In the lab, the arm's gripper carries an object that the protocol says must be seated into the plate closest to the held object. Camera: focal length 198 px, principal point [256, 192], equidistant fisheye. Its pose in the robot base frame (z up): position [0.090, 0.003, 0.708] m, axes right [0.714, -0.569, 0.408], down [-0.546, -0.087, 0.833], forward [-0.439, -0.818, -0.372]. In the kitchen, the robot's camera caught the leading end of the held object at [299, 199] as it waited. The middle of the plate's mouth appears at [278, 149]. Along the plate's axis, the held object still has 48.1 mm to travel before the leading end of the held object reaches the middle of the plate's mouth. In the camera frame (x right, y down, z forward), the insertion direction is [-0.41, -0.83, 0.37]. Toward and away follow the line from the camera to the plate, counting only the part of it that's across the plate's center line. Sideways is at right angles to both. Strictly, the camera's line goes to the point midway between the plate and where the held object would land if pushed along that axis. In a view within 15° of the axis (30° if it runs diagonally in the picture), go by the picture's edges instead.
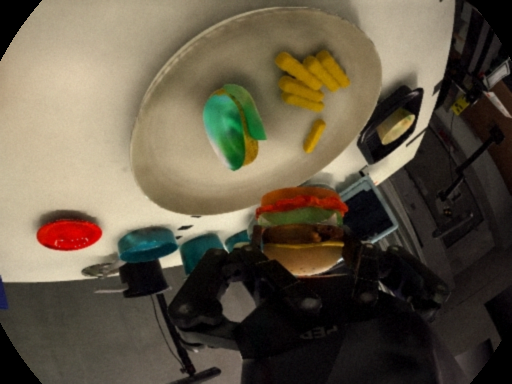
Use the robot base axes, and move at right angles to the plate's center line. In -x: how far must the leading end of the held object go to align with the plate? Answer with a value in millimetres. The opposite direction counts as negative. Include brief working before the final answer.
Move right ≈ 5.5 mm, along [0.96, -0.28, 0.00]
Move away from the camera ≈ -9.3 mm, along [-0.28, -0.96, 0.00]
x: 5.5 × 0.96 + -9.3 × -0.28 = 7.9 mm
So: -7.9
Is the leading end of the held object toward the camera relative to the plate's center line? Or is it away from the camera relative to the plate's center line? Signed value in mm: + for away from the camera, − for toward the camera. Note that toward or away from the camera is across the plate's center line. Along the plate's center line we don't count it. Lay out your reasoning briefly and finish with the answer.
Leading end at [299, 199], plate at [278, 149]
Gap along the axis ≈ 48.1 mm
Pushed straight in, it lands at [275, 156]
Its miss has a component of 4.8 px away from the camera
Scale that way ≈ 0.51 px/mm
Offset = 4.8 / 0.51 = 9.4 mm
So: 9.4
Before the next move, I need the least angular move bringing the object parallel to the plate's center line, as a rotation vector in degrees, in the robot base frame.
[11, 24, 0]
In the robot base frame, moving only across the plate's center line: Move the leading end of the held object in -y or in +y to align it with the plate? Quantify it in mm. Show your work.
Move right ≈ 5.5 mm, along [0.96, -0.28, 0.00]
Move away from the camera ≈ -9.3 mm, along [-0.28, -0.96, 0.00]
y: 5.5 × -0.28 + -9.3 × -0.96 = 7.4 mm
So: 7.4 mm +y
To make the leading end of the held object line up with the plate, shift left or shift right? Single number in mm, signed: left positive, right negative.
-5.5
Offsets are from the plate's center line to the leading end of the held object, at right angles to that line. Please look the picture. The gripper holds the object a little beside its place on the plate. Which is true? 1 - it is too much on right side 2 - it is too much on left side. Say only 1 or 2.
2
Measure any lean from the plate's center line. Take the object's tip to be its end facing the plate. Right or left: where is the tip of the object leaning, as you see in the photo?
right
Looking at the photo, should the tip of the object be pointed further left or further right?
It should be pointed further left.
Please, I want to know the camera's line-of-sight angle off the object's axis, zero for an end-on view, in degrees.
74
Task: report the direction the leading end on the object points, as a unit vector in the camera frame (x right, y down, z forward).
[0.03, -0.95, 0.31]
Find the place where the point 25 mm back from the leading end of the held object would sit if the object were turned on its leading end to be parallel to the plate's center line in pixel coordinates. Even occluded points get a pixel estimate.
[313, 224]
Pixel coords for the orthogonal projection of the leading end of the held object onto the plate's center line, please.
[304, 193]
